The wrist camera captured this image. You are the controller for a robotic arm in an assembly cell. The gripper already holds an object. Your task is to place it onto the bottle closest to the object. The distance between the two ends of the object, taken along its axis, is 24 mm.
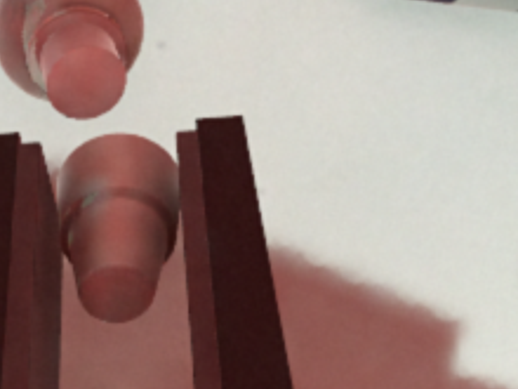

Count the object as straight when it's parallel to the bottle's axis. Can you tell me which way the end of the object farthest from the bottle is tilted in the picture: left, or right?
Left
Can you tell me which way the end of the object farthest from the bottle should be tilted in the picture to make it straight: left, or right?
Right
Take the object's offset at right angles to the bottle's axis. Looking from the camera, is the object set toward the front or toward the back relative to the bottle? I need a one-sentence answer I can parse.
It is set toward the back.
